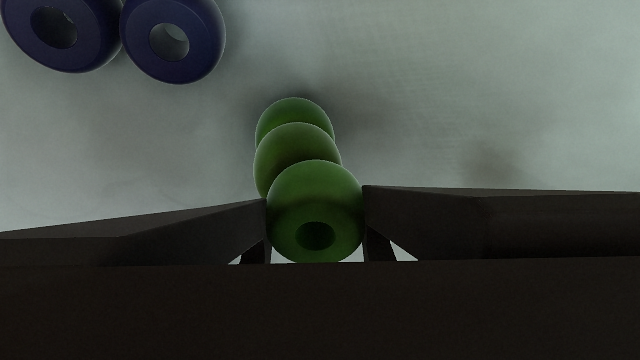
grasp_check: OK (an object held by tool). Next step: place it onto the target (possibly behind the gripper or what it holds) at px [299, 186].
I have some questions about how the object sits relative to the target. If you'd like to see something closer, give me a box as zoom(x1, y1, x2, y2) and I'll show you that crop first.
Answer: zoom(220, 120, 420, 320)
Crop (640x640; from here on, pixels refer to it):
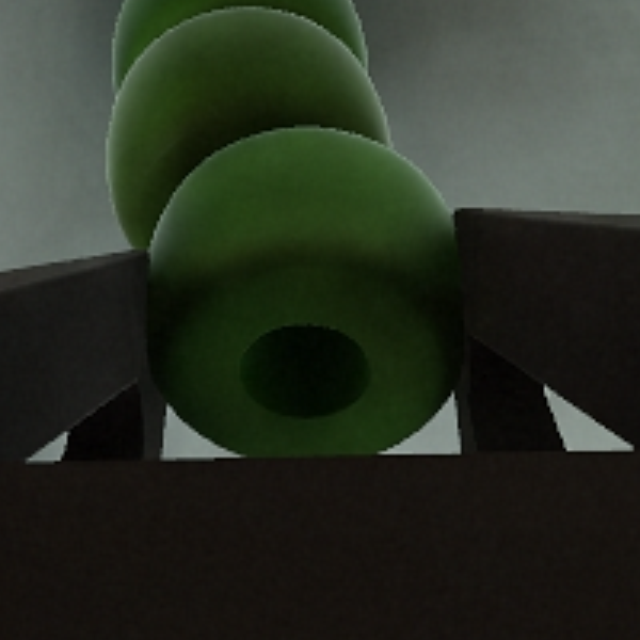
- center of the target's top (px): (255, 213)
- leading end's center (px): (308, 233)
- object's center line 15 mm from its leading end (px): (305, 344)
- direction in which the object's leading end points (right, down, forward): [0.01, -0.60, 0.80]
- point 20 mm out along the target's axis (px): (271, 363)
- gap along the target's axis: 3.5 mm
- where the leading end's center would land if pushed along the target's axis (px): (304, 209)
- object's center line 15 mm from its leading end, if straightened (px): (325, 346)

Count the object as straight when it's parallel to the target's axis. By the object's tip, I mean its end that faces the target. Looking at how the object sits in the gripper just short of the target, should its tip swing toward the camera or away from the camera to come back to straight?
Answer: Its tip should swing 2° toward the camera.

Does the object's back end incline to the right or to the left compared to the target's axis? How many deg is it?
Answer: left, 6°

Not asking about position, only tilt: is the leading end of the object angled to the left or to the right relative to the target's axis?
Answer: right

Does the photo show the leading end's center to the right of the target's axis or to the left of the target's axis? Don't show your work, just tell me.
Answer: right
